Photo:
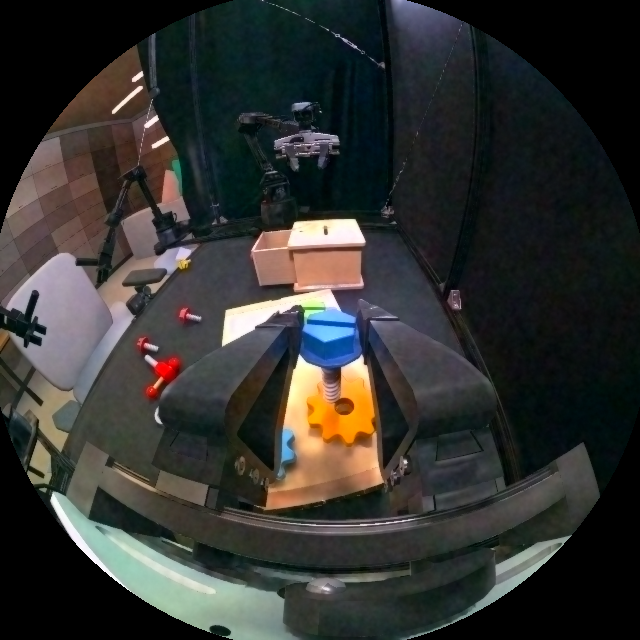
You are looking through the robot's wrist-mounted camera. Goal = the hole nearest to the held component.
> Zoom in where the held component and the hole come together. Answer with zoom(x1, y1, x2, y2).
zoom(290, 340, 390, 440)
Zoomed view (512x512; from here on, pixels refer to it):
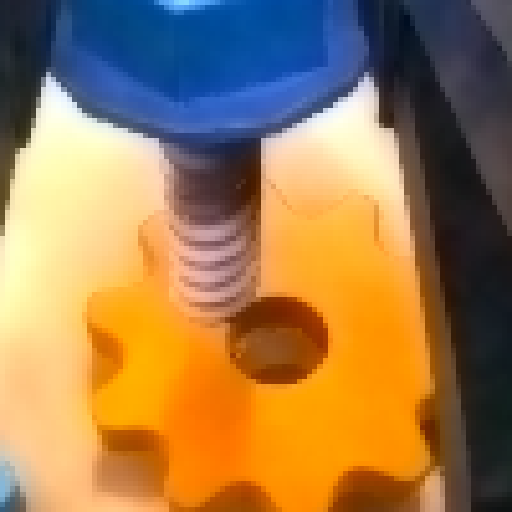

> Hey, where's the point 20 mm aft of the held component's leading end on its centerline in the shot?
(212, 189)

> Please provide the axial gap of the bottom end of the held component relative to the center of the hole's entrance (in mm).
11.0

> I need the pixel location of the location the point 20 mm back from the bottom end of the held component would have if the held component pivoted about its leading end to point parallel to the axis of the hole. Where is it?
(211, 209)

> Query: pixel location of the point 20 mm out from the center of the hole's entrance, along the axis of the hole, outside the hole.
(282, 269)

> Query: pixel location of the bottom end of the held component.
(214, 291)

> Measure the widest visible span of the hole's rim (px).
101

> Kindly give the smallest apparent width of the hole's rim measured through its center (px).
88

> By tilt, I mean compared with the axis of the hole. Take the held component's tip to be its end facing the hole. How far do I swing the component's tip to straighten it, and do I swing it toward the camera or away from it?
8°, away from the camera

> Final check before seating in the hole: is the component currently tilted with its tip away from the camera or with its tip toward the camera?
It is tilted with its tip 8° toward the camera.

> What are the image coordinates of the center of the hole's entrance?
(277, 339)

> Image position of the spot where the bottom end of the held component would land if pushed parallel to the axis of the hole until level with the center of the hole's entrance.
(216, 328)

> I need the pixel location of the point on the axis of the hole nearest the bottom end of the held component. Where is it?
(280, 303)

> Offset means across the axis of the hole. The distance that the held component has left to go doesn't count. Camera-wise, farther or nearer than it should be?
Farther

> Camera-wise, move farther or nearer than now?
Nearer

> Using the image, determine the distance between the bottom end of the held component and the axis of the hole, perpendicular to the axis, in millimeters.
8.5
